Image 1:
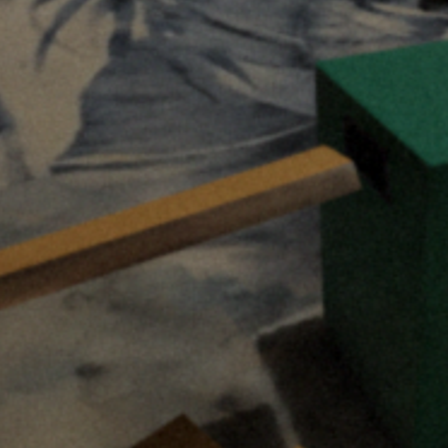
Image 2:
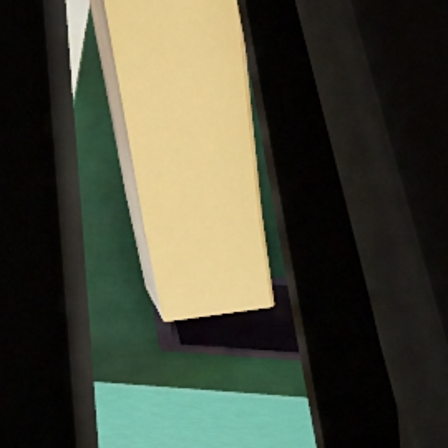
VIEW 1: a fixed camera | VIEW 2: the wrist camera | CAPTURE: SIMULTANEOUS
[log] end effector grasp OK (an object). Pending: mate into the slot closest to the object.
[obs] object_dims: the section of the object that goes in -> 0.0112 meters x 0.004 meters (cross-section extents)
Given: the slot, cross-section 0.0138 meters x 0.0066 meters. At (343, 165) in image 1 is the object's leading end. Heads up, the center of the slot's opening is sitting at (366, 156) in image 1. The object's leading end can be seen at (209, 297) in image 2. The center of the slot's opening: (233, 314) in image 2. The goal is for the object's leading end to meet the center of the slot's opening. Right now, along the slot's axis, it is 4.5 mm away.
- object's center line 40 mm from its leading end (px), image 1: (60, 259)
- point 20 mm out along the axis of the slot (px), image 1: (235, 185)
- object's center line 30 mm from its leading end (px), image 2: (171, 90)
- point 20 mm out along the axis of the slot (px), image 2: (216, 214)
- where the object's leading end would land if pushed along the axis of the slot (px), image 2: (213, 317)
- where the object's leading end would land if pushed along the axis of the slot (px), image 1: (371, 159)
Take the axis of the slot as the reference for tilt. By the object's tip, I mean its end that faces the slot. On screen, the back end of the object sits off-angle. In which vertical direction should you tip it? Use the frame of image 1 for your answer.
Up
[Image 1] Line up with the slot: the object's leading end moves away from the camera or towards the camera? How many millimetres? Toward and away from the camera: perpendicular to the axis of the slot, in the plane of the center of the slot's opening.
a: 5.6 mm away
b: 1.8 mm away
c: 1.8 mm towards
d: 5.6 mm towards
b
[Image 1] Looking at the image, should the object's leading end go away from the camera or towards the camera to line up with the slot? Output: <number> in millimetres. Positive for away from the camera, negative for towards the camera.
1.8
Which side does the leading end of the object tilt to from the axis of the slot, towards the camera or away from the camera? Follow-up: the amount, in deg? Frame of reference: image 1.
towards, 2 deg
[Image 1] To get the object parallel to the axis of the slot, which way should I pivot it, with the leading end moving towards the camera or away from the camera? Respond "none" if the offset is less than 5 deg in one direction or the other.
none
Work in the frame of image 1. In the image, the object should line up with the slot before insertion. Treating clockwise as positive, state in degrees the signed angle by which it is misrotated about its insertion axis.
-12°
